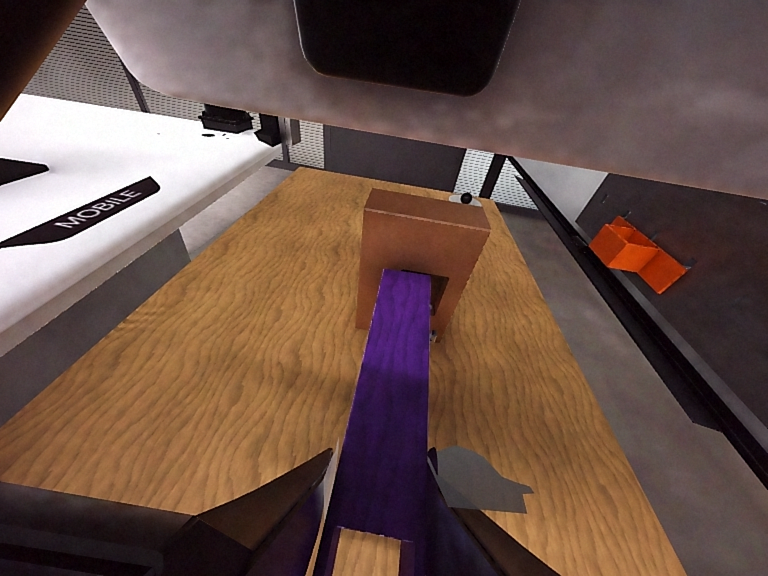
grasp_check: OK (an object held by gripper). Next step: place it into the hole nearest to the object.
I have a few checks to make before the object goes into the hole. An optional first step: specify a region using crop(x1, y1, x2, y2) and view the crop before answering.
crop(300, 180, 630, 510)
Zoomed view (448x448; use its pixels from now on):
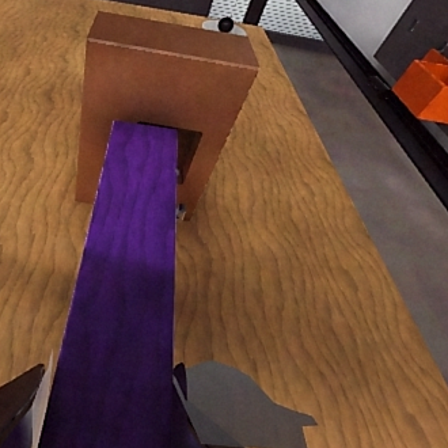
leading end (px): (140, 151)
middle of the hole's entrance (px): (162, 155)
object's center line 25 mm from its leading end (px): (135, 193)
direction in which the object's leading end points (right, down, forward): [0.14, -0.68, 0.72]
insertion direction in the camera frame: [0.12, -0.66, 0.74]
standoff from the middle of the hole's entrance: 4.5 mm
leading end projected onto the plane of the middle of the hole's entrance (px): (141, 145)
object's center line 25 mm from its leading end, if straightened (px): (136, 192)
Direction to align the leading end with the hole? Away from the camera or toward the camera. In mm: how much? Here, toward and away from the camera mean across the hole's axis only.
5.4 mm away
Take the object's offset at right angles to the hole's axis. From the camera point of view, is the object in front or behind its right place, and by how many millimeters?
In front, 5.4 mm
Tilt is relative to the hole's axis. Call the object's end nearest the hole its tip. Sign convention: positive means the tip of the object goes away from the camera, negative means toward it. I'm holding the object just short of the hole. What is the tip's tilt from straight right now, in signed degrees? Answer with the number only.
-2
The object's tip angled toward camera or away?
toward
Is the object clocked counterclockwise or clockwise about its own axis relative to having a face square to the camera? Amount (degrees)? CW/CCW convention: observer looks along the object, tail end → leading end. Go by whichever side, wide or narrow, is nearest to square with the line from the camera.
2° clockwise
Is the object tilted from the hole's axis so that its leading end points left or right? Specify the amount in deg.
1° right
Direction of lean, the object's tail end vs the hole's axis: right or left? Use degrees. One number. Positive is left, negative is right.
1
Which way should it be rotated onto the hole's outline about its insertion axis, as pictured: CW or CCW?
CW
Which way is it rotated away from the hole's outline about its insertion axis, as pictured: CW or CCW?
CCW
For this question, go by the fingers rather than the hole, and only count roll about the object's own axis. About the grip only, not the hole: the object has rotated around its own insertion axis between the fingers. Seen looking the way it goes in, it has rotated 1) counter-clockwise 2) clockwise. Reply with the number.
1
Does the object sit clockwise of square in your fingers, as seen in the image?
No
